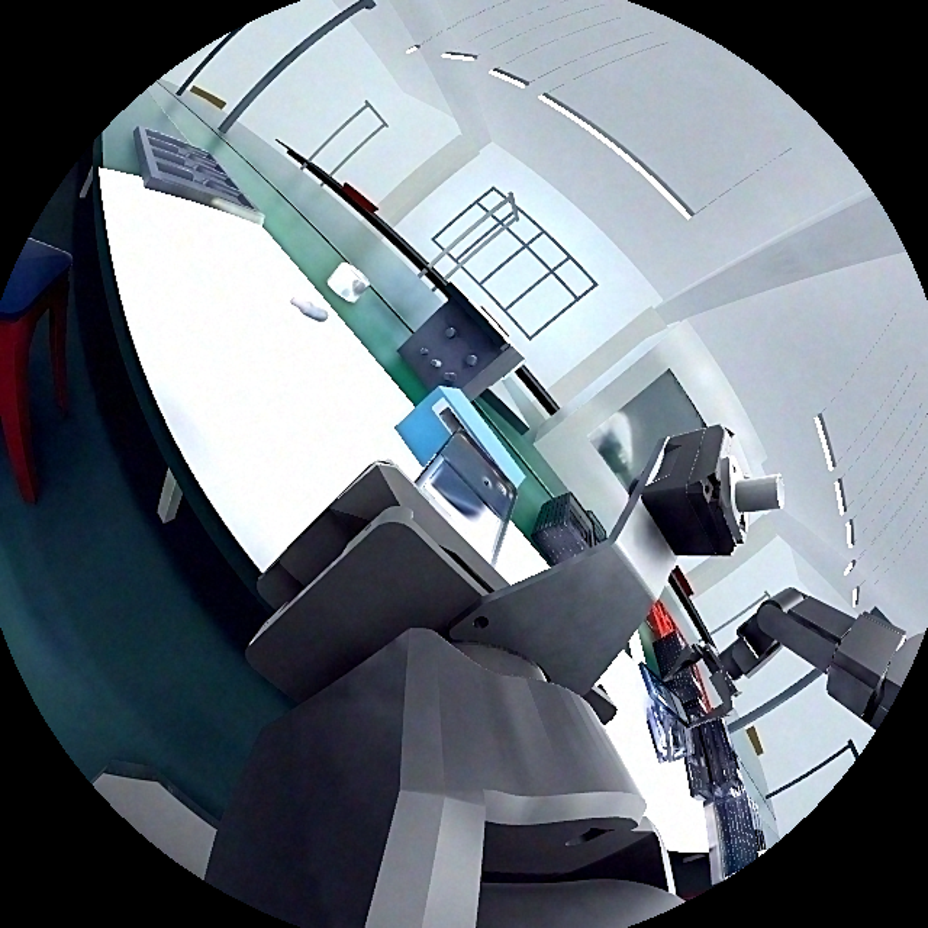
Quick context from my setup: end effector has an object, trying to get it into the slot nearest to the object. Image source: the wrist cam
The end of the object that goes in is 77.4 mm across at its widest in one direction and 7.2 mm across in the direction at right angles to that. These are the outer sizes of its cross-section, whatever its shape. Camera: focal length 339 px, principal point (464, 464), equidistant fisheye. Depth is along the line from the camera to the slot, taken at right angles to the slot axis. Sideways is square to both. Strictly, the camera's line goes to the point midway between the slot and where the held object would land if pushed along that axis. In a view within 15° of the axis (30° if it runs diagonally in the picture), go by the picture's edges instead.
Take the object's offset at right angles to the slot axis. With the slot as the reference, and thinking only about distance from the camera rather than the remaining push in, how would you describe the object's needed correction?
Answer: Further from the camera
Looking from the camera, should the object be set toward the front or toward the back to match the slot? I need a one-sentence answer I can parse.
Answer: It should be set toward the back.
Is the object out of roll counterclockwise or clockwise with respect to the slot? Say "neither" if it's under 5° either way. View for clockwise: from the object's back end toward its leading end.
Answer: neither
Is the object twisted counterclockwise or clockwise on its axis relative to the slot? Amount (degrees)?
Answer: 0°
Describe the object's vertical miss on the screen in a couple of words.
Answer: Too far down
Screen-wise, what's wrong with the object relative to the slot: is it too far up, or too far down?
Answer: It's too far down on the screen.
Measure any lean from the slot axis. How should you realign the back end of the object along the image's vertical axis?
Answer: Tilt it up
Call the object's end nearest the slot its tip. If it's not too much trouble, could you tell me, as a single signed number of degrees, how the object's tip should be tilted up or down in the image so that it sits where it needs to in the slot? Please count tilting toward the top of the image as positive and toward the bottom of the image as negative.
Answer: -16°
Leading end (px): (488, 460)
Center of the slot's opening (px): (469, 445)
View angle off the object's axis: 30°
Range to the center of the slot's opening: 30.7 cm
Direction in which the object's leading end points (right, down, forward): [0.29, -0.45, 0.85]
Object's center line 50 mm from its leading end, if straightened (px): (470, 470)
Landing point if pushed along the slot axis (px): (491, 458)
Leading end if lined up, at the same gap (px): (466, 447)
